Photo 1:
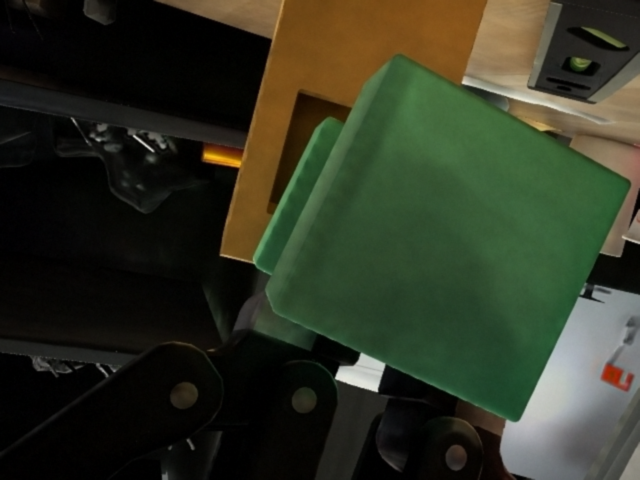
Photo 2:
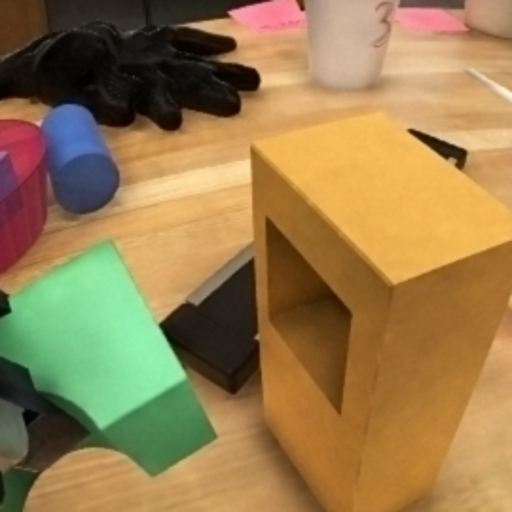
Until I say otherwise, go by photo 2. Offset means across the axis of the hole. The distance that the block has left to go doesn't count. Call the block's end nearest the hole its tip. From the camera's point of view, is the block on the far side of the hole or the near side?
The near side

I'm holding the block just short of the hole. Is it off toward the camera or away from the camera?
It's off toward the camera.

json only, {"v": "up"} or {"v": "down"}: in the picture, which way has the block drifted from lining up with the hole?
{"v": "up"}

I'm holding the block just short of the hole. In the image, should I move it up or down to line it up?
down

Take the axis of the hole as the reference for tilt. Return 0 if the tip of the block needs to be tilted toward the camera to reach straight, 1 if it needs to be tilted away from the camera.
1

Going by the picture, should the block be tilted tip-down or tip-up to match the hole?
tip-down

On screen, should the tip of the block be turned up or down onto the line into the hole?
down
